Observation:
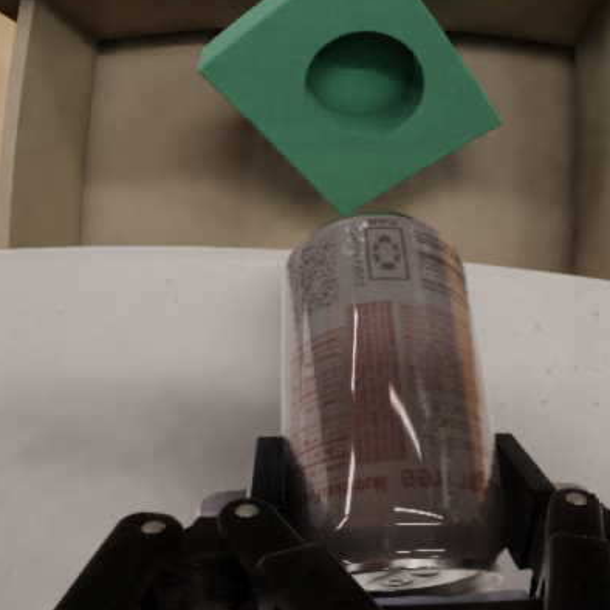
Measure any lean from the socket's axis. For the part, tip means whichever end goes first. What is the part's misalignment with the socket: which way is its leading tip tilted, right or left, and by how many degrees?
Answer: Right, 3.8 degrees
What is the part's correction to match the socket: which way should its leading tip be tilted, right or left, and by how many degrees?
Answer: Left, 3.8 degrees
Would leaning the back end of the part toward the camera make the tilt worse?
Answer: No
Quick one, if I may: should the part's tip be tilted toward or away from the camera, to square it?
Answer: Away
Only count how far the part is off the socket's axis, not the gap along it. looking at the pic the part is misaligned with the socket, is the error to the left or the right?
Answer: to the left
